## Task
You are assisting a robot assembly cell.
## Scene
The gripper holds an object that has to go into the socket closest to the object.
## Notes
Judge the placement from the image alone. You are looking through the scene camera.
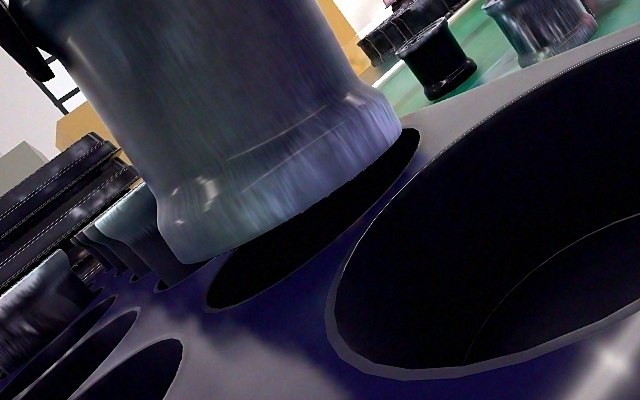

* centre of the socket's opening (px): (309, 212)
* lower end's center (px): (291, 192)
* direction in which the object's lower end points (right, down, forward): [0.51, 0.84, 0.19]
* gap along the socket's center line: 7.0 mm
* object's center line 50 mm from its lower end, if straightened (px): (170, 44)
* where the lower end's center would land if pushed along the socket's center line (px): (306, 211)
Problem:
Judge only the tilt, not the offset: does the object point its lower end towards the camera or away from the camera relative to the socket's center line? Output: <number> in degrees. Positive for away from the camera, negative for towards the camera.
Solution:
-2
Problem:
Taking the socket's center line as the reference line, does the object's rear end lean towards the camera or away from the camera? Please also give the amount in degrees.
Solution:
away, 2°
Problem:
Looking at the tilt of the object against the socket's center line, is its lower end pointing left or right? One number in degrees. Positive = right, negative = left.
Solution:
-8
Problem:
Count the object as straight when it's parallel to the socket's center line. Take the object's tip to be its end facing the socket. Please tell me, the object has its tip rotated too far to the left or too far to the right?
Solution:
Too far to the left.
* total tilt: 8°
